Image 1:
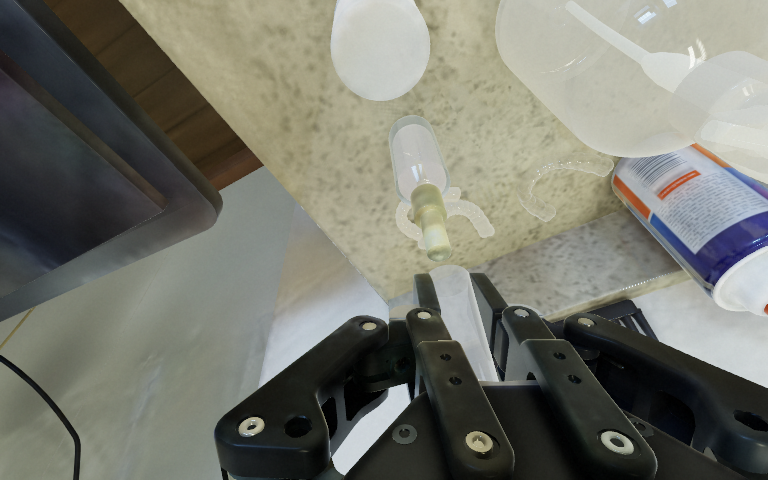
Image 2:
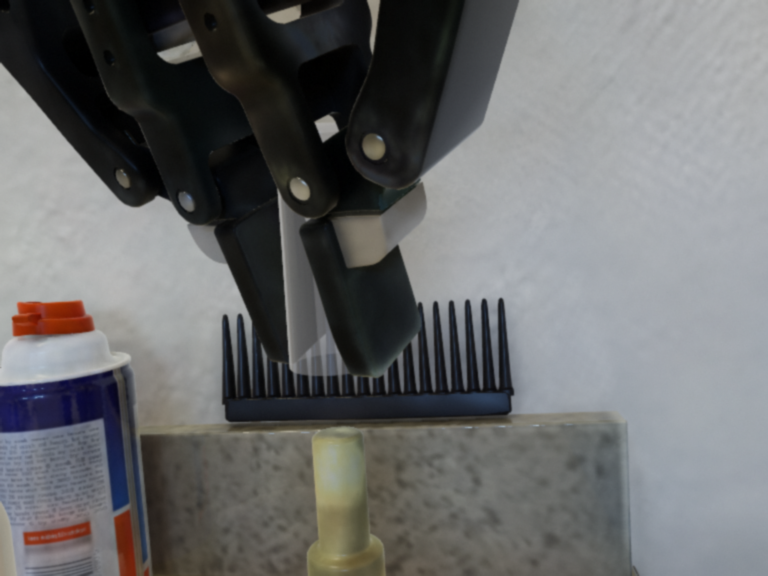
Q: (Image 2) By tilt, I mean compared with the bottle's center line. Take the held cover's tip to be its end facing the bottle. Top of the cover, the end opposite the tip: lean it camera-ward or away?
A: Away
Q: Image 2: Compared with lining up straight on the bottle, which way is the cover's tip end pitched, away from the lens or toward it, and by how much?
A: Away from the lens, 3°
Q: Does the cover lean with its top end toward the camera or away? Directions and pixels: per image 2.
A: toward
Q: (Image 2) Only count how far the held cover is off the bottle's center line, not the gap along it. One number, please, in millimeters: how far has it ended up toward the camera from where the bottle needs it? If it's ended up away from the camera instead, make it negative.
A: -2 mm
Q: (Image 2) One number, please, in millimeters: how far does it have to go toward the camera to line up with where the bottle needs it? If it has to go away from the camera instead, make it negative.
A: +2 mm
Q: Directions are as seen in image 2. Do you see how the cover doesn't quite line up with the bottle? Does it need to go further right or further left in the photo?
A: It needs to go further left.
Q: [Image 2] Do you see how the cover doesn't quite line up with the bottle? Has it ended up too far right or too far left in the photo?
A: It's ended up too far right.
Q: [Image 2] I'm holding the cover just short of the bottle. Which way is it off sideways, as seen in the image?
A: Right.
